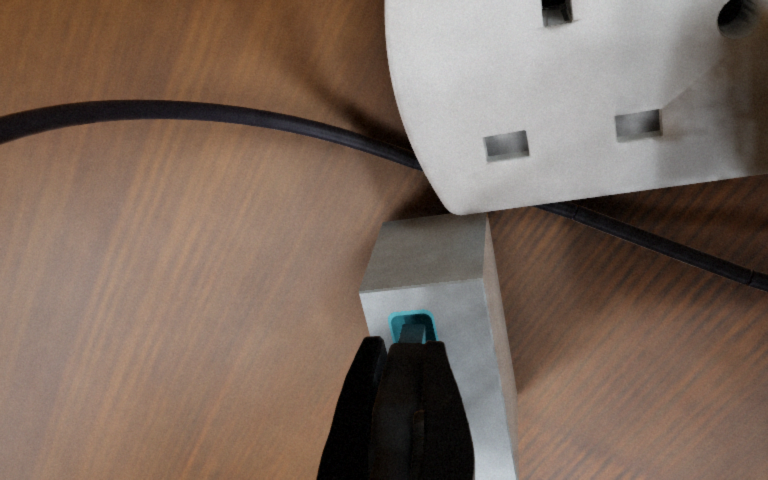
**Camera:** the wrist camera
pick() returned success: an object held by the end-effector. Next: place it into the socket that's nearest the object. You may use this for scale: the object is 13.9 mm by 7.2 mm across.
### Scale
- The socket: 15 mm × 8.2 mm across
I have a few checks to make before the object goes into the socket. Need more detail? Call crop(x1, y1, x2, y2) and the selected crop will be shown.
crop(240, 180, 540, 480)
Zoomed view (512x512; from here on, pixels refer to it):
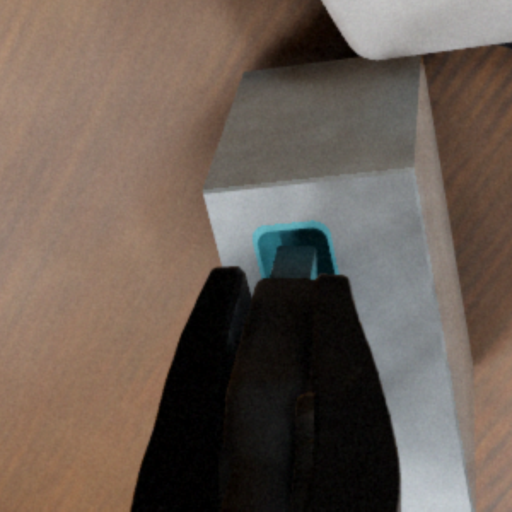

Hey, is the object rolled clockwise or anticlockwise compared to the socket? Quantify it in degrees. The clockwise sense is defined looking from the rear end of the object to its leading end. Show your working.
Across its leading end, its midline runs from [278, 294] to [317, 295]
Matched to the socket, that would run from [278, 297] to [316, 292]
So it's rolled about 9° clockwise
Answer: 9° clockwise

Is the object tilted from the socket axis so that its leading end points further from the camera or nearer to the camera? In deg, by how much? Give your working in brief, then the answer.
If it were straight, the object would be seen about 37° from end-on
It's seen about 25° from end-on
Its rear end leans 37 - 25 = 12° nearer to the camera, so its leading end points further from the camera
Answer: 12° further

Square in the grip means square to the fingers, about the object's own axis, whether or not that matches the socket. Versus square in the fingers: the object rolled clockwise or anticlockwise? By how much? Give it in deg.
1° anticlockwise

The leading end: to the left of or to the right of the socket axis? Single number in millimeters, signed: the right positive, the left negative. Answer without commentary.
-0.2

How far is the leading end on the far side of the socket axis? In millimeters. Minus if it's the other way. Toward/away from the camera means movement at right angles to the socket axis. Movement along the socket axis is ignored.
0.0
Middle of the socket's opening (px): [301, 283]
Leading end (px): [297, 294]
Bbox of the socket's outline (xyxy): [254, 226, 347, 337]
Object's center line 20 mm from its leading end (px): [281, 380]
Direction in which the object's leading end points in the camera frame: [0.12, -0.28, 0.95]
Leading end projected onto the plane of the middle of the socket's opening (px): [299, 283]
